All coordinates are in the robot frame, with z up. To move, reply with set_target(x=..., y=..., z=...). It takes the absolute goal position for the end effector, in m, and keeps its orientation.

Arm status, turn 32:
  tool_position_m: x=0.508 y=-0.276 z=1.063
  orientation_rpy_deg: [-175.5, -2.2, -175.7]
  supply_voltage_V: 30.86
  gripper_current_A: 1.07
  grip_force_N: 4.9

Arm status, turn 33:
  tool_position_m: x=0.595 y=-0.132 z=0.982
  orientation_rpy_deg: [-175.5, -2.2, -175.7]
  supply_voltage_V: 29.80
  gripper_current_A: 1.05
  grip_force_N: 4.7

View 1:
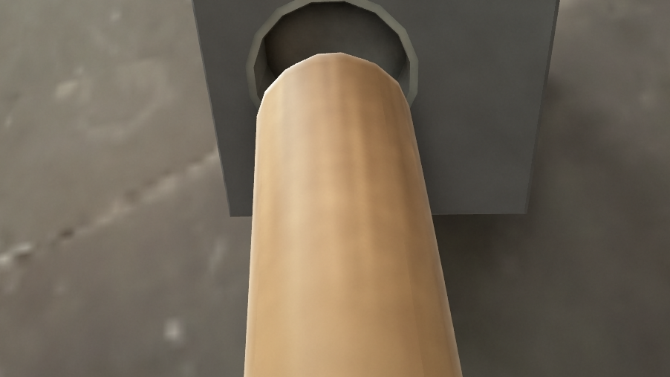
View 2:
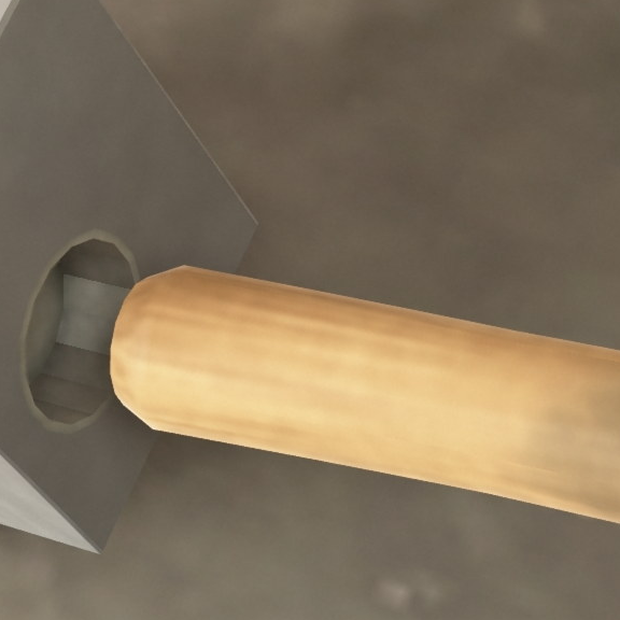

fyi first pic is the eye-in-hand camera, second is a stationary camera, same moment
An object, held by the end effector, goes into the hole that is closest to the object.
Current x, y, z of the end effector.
x=0.595 y=-0.132 z=0.982
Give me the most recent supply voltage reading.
29.80 V
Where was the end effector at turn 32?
x=0.508 y=-0.276 z=1.063
